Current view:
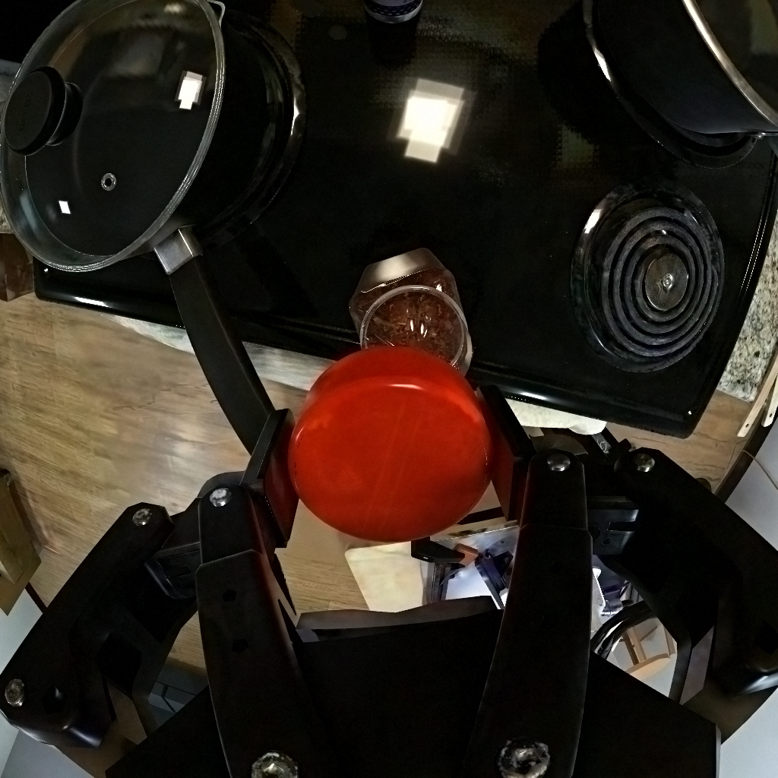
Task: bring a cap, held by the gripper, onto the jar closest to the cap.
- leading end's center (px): (390, 431)
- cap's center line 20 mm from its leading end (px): (390, 471)
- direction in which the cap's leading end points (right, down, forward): [0.01, -0.44, 0.90]
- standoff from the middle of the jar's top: 61.8 mm
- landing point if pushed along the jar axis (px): (391, 357)
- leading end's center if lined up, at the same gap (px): (428, 427)
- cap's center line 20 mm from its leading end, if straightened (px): (390, 472)
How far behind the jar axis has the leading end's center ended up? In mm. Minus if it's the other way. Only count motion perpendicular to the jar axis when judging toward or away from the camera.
0.5
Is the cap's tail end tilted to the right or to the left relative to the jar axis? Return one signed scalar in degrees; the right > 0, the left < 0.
0
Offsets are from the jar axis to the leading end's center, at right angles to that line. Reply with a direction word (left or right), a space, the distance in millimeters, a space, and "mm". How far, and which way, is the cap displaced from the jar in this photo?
left 11.7 mm
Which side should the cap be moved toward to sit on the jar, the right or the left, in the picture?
right
